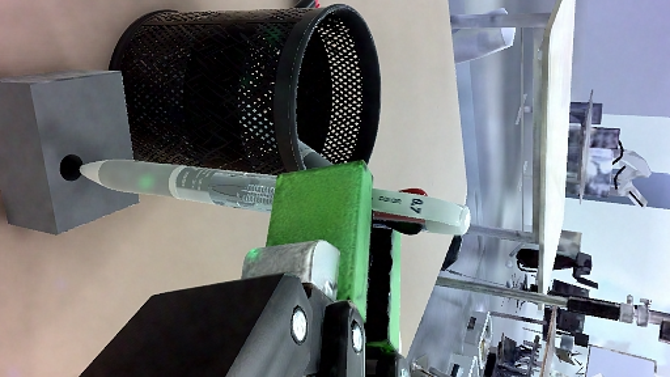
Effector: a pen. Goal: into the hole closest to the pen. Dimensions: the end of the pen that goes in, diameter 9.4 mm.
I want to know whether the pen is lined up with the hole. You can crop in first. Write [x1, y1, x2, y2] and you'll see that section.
[50, 110, 190, 250]
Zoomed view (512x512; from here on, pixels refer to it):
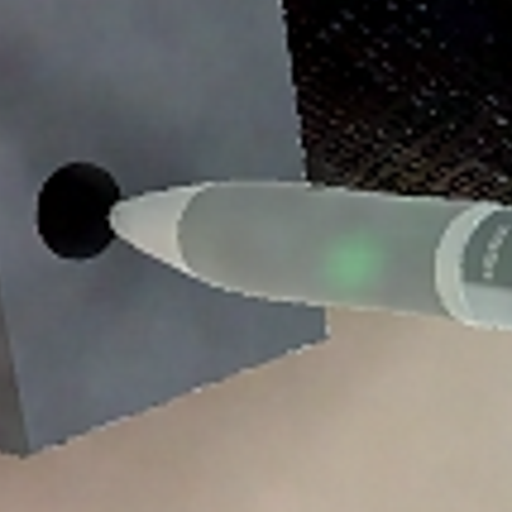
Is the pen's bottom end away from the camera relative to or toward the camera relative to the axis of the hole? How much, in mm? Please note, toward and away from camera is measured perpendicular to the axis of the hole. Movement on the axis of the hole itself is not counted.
Toward, 0.1 mm
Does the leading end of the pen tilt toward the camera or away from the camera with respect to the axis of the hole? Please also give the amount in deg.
Away, 5 degrees
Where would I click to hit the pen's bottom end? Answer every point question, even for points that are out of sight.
[123, 218]
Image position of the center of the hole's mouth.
[80, 211]
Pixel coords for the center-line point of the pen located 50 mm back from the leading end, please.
[475, 265]
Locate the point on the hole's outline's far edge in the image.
[122, 217]
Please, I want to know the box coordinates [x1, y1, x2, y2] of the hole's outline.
[36, 161, 122, 260]
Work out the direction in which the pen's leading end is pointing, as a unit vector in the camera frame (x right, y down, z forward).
[-0.84, -0.10, 0.53]
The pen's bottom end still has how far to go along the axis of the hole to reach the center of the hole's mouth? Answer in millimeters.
6.5 mm
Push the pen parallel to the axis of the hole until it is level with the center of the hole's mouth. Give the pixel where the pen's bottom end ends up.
[79, 212]
